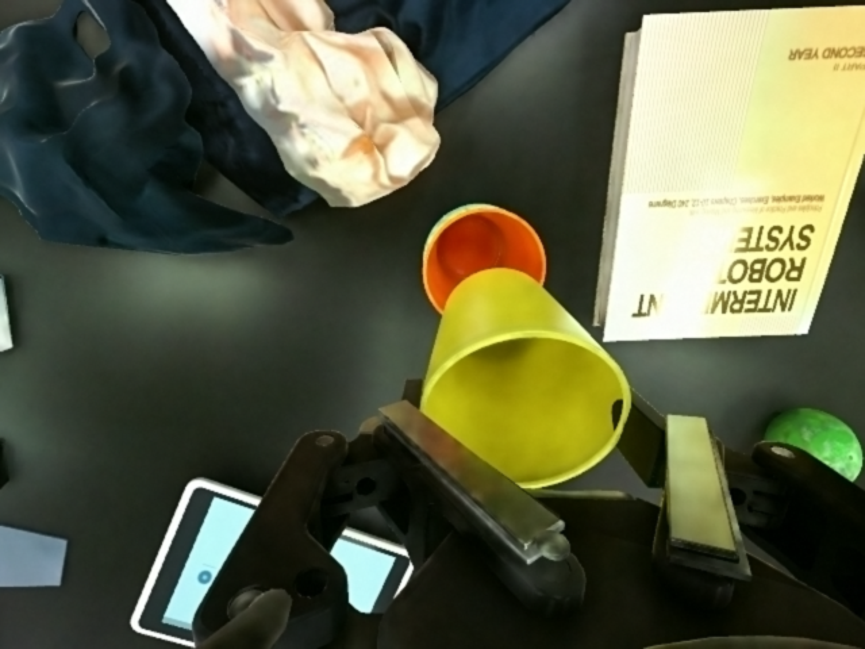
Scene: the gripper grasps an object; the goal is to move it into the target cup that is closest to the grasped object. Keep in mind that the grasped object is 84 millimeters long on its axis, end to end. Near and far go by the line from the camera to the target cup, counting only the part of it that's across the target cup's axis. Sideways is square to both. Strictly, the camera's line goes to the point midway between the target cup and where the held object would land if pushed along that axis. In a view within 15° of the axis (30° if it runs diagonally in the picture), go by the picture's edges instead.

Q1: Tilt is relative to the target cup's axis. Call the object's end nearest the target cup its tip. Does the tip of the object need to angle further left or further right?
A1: Further left
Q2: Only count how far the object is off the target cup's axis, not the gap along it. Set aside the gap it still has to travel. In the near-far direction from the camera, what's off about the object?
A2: It's too far from the camera.
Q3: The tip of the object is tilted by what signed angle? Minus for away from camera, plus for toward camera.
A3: +8°
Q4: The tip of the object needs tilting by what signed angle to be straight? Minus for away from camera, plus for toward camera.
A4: -8°
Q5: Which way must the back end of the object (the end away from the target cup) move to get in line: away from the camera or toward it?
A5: Toward it
